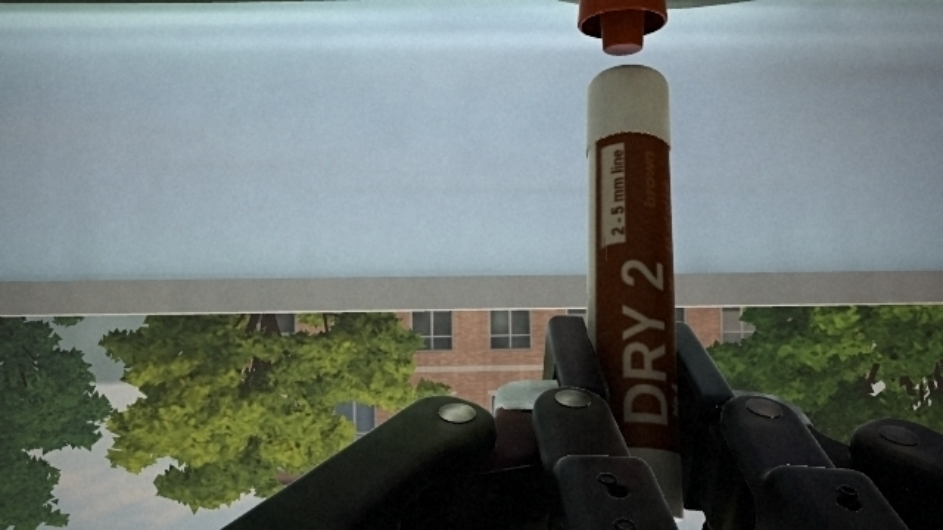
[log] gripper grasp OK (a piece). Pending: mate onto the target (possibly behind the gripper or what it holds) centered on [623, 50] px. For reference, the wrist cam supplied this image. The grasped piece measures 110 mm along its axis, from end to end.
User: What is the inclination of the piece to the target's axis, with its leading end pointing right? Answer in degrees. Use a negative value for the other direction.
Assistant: 0

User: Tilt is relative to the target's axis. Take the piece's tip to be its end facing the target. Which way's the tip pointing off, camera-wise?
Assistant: Away from the camera.

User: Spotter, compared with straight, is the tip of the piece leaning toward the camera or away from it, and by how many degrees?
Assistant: Away from the camera, 19°

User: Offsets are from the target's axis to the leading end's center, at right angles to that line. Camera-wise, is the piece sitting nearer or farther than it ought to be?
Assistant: farther

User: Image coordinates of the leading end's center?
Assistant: (627, 87)

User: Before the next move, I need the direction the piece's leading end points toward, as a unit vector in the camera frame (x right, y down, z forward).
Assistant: [0.05, -0.92, 0.38]

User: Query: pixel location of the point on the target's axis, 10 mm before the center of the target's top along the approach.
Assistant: (624, 96)

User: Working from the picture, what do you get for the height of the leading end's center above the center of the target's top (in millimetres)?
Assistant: 6 mm

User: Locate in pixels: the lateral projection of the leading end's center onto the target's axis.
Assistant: (623, 78)

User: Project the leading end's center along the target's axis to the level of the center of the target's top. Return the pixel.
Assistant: (626, 59)
